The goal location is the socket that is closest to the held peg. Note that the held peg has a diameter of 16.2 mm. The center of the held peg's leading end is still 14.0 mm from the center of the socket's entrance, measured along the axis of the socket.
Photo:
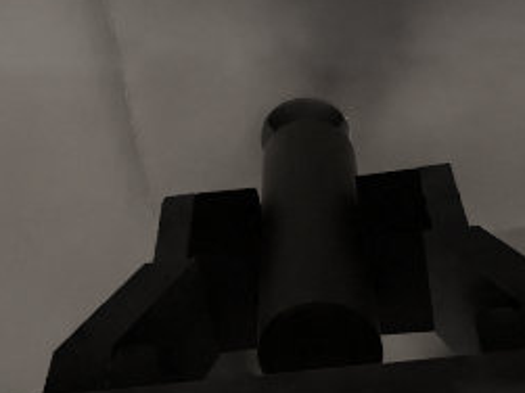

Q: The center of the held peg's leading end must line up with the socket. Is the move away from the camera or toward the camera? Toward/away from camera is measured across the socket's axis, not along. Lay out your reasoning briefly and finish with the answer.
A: Leading end at x=308, y=159, socket at x=306, y=138
Gap along the axis ≈ 14.0 mm
Pushed straight in, it lands at x=306, y=121
Its miss has a component of 17.4 px toward the camera
Scale that way ≈ 4.77 px/mm
Offset = 17.4 / 4.77 = 3.6 mm
Answer: Away

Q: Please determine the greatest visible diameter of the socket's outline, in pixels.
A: 90 px

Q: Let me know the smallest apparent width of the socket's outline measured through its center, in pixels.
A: 78 px

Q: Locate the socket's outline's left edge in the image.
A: x=261, y=140

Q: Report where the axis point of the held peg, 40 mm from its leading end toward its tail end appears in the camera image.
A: x=317, y=311

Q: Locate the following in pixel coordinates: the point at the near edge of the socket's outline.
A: x=303, y=97

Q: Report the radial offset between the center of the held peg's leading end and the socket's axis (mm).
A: 3.7 mm
